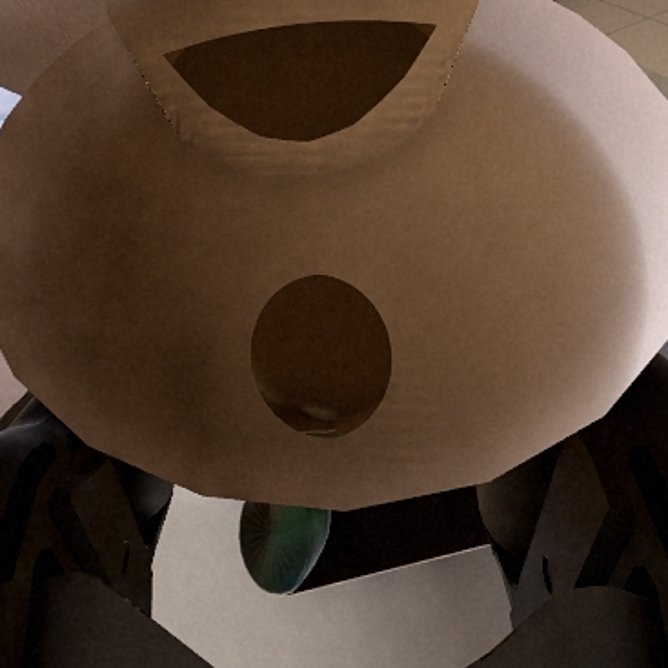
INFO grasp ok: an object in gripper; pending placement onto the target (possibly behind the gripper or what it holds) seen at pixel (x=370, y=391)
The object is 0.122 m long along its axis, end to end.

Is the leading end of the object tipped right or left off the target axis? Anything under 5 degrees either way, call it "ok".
left

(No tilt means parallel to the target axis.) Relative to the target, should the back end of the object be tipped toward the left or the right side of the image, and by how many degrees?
Toward the left side, 14 degrees

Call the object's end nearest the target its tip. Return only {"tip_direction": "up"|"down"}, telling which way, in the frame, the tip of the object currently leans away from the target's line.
{"tip_direction": "up"}

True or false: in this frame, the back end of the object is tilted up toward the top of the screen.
False

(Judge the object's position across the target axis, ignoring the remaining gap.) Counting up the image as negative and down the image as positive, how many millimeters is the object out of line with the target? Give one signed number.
-16 mm

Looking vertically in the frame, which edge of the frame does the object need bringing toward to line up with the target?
The bottom edge
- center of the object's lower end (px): (317, 323)

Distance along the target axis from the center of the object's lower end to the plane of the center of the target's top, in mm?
Can't tell exactly from nearly end-on: roughly 67 to 89 mm. A side view would help.
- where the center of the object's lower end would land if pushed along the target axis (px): (353, 362)
